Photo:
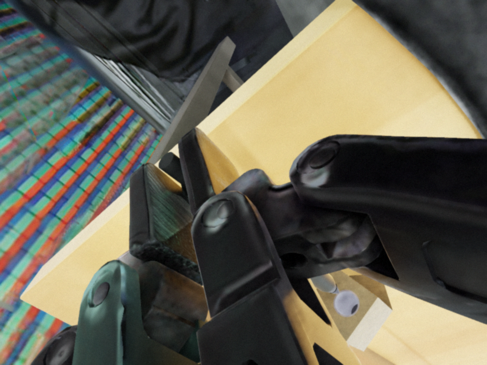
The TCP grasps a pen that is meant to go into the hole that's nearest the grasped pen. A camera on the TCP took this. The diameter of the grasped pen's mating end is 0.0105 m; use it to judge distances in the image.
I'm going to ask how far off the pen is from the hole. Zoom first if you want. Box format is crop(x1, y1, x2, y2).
crop(290, 250, 390, 350)
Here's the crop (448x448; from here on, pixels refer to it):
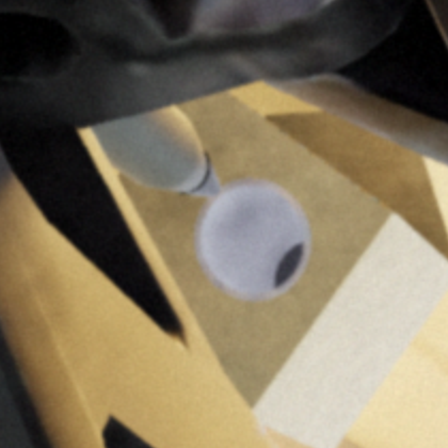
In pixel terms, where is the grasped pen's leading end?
(212, 188)
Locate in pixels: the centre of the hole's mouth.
(251, 238)
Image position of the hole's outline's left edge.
(200, 246)
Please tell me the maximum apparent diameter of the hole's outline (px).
109
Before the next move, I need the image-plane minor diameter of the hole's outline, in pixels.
103
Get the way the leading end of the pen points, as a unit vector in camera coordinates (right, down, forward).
[0.56, 0.50, 0.66]
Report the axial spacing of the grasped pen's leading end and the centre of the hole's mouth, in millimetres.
9.9
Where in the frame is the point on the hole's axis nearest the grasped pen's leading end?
(224, 219)
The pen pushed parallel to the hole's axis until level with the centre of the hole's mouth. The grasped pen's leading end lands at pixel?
(238, 207)
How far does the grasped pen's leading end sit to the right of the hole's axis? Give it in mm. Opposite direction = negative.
-0.9
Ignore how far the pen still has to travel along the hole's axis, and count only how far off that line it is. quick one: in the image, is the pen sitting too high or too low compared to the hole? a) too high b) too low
a
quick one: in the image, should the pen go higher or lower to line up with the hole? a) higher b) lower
b
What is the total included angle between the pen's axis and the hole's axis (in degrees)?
1
